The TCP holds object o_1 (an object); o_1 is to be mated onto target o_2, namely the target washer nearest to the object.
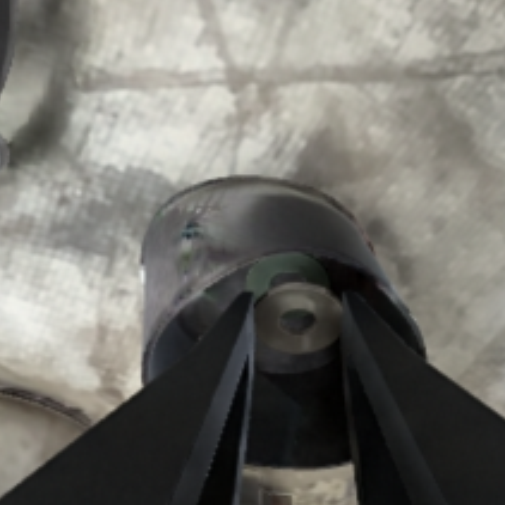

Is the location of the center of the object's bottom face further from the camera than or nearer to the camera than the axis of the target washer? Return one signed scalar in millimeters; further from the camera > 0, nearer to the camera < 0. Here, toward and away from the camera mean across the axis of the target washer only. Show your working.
Leading end at (297, 316), target washer at (288, 287)
Gap along the axis ≈ 23.5 mm
Pushed straight on, it lands at (295, 261)
Its miss has a component of 25.6 px nearer to the camera
Scale that way ≈ 2.67 px/mm
Offset = 25.6 / 2.67 = 9.6 mm
Answer: -9.6
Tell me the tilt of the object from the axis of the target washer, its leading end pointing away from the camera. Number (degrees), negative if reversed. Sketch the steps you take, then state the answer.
If it were straight, the object would be seen about 42° from end-on
It's seen about 48° from end-on
Its back end leans 48 - 42 = 6° further from the camera, so its leading end points nearer to the camera
Answer: -6
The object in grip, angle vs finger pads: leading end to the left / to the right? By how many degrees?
Can't tell exactly from this view: probably between 34 deg left and 36 deg right. I'd look again from closer, or from another side.
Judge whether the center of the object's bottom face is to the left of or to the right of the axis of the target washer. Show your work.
Leading end at (297, 316), target washer at (288, 287)
Gap along the axis ≈ 23.5 mm
Pushed straight on, it lands at (295, 261)
Its miss has a component of 7.7 px to the right
Scale that way ≈ 3.29 px/mm
Offset = 7.7 / 3.29 = 2.3 mm
Answer: Right
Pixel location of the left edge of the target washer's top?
(245, 288)
